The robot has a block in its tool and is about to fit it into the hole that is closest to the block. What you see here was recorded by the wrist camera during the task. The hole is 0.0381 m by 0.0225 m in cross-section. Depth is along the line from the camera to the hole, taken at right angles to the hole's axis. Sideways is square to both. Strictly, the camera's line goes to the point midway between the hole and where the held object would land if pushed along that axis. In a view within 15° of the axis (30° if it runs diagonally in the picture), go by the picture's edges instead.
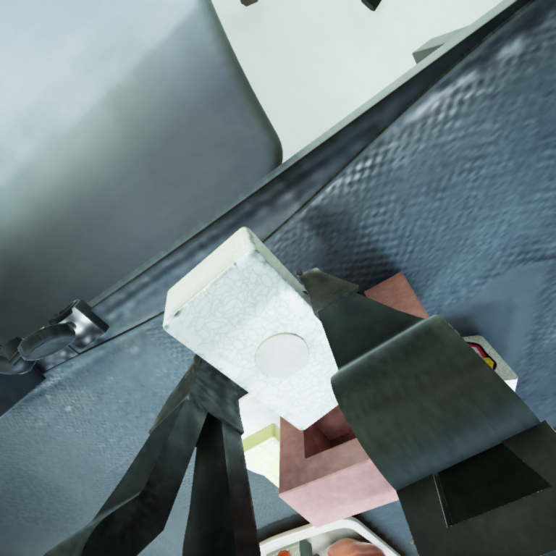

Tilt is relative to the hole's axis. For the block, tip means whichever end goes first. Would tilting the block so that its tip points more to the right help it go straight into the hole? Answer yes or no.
no
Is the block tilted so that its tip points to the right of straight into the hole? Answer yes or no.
yes
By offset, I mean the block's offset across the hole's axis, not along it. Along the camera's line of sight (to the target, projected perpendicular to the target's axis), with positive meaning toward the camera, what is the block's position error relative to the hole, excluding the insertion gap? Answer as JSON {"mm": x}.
{"mm": -3}
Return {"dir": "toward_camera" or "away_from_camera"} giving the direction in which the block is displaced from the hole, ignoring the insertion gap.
{"dir": "away_from_camera"}
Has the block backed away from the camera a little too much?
Yes
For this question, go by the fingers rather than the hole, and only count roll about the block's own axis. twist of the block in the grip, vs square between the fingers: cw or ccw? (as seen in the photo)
ccw
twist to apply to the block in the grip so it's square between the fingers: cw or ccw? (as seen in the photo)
cw
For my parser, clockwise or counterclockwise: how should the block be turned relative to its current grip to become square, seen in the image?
clockwise
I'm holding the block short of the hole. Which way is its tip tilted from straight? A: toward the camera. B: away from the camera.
B
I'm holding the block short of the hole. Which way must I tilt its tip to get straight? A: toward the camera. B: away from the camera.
A
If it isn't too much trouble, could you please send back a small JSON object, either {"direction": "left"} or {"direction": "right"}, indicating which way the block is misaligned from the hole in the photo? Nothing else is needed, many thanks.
{"direction": "right"}
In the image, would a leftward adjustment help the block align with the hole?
Yes
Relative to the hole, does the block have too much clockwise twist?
No.
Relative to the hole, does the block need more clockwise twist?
Yes.
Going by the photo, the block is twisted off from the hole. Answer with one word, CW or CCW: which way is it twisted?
CCW
